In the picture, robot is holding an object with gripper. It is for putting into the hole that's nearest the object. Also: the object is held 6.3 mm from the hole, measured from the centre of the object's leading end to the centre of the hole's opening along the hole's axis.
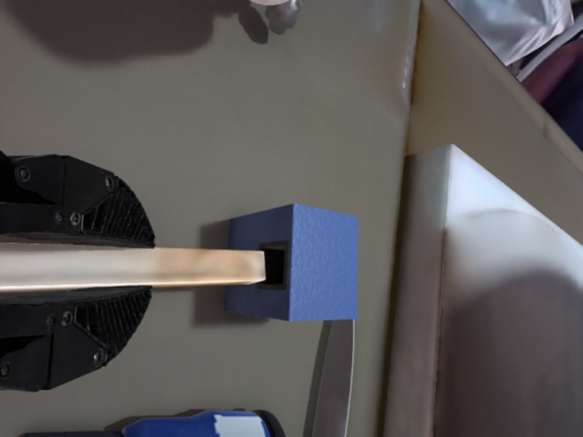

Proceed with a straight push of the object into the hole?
Not yet. Tilt the object's back end 3° toward the top of the picture, pivoting on its leading end. Turn it 9° clockwise, as seen from its back end. Shift the object 2 mm toward the top of the picture and 6 mm toward the viewer. Then push it straight in.
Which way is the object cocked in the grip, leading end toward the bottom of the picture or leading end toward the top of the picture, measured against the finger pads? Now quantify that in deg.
0°
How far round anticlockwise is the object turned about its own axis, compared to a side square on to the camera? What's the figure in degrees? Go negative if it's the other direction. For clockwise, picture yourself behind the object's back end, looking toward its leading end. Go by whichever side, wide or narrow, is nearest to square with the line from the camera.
10
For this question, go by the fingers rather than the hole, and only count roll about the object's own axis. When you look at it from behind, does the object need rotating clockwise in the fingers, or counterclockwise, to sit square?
clockwise
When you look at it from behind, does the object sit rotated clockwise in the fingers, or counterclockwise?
counterclockwise
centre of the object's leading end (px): [257, 267]
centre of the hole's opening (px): [271, 265]
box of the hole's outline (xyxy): [259, 245, 285, 285]
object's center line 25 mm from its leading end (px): [220, 267]
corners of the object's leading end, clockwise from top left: [247, 256], [264, 250], [267, 279], [249, 284]
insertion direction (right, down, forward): [0.79, 0.14, 0.60]
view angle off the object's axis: 57°
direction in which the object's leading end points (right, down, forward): [0.79, 0.08, 0.61]
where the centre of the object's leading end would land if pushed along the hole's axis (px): [265, 268]
